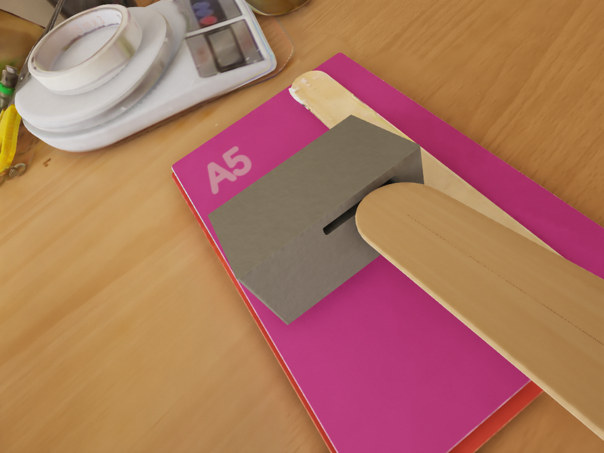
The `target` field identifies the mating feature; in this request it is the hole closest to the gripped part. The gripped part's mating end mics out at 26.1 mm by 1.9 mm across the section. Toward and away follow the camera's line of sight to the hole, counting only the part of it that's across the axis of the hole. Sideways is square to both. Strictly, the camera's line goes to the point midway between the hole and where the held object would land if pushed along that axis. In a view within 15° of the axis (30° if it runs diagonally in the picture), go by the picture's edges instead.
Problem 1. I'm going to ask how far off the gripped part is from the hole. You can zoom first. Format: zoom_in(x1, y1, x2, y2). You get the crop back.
zoom_in(240, 30, 590, 380)
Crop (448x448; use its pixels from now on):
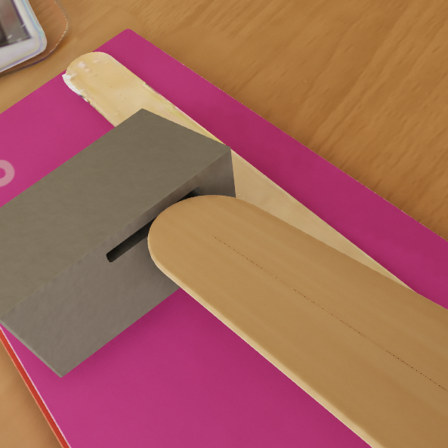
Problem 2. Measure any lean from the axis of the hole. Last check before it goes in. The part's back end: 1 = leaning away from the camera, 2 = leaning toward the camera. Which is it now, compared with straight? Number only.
1
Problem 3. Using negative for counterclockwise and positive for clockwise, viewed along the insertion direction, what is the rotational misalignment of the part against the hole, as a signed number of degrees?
+10°
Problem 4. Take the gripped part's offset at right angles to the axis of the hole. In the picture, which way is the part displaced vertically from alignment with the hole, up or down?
Up
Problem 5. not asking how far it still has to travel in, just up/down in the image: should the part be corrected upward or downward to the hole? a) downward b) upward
a
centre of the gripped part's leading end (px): (168, 209)
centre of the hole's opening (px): (154, 224)
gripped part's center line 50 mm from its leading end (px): (415, 375)
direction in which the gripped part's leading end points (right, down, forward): [-0.54, -0.54, 0.64]
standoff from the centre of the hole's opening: 1.3 mm
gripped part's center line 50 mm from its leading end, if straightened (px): (408, 379)
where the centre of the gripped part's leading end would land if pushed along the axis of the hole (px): (164, 206)
